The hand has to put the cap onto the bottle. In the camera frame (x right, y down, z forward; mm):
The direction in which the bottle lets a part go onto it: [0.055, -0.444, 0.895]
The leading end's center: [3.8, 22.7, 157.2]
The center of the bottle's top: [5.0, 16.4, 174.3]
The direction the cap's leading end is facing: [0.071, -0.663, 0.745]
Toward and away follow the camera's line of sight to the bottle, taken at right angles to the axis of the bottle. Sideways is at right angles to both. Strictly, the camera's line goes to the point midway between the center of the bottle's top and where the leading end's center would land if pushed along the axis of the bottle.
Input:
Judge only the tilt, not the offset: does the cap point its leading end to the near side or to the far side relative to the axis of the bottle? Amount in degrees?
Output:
Near side, 15°
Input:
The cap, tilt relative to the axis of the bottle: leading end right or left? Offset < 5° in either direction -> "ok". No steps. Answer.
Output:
ok
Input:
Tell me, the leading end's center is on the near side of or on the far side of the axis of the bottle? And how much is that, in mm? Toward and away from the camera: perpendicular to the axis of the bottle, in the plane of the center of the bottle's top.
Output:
Near side, 2.0 mm
